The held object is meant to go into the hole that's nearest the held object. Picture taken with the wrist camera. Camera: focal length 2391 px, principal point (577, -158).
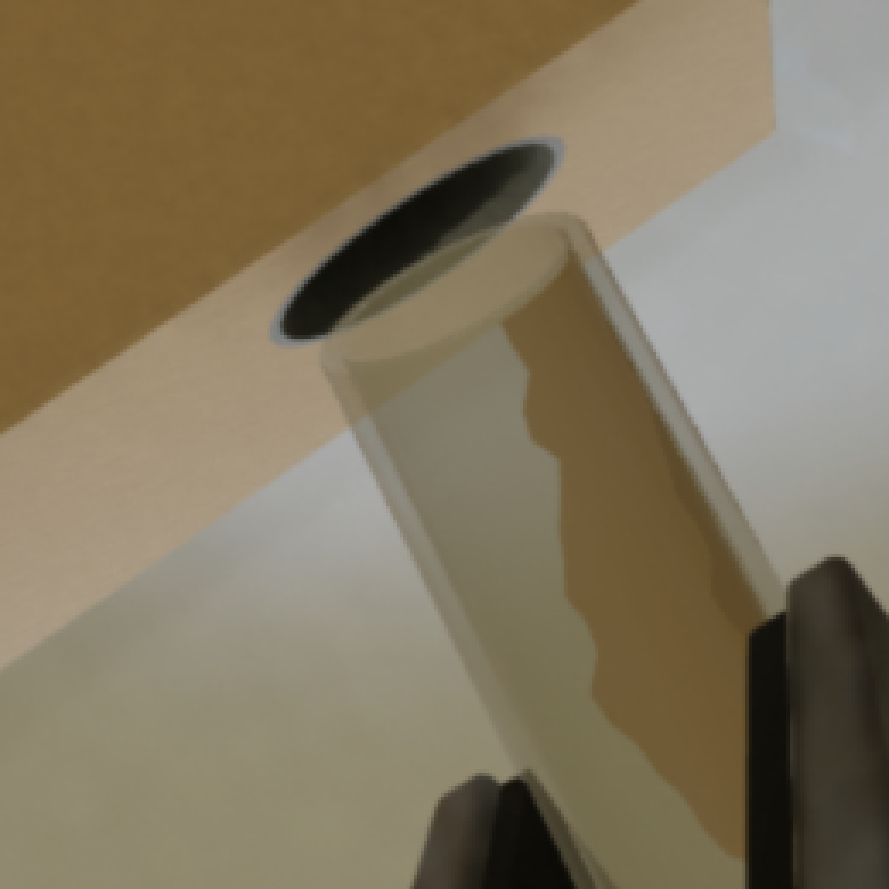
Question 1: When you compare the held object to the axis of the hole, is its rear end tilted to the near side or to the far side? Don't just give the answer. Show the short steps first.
If it were straight, the held object would be seen about 77° from end-on
It's seen about 73° from end-on
Its rear end leans 77 - 73 = 4° to the near side, so its leading end points to the far side
=> Near side
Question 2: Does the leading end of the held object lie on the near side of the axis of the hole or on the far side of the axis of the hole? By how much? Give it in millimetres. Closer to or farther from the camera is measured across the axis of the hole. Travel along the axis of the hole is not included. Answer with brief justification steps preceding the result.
Leading end at (453, 292), hole at (420, 242)
Gap along the axis ≈ 6.4 mm
Pushed straight in, it lands at (400, 212)
Its miss has a component of 36.5 px to the near side
Scale that way ≈ 3.81 px/mm
Offset = 36.5 / 3.81 = 9.6 mm
=> 9.6 mm to the near side
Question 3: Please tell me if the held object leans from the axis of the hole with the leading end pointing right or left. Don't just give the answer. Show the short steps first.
Leading end at (453, 292)
30 mm back along its center line: (675, 727)
If it were straight, that would be at (722, 700)
The difference has a component of 53.8 px left
At about 16.92 px/mm, that's 53.8 / 16.92 = 3.2 mm
Its rear end leans asin(3.2 / 30) = 6° that way, so its leading end points right
=> Right
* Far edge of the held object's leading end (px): (475, 327)
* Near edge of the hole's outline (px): (397, 206)
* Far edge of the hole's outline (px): (441, 274)
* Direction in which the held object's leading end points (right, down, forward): [-0.46, -0.78, 0.42]
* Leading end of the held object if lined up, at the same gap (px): (471, 319)
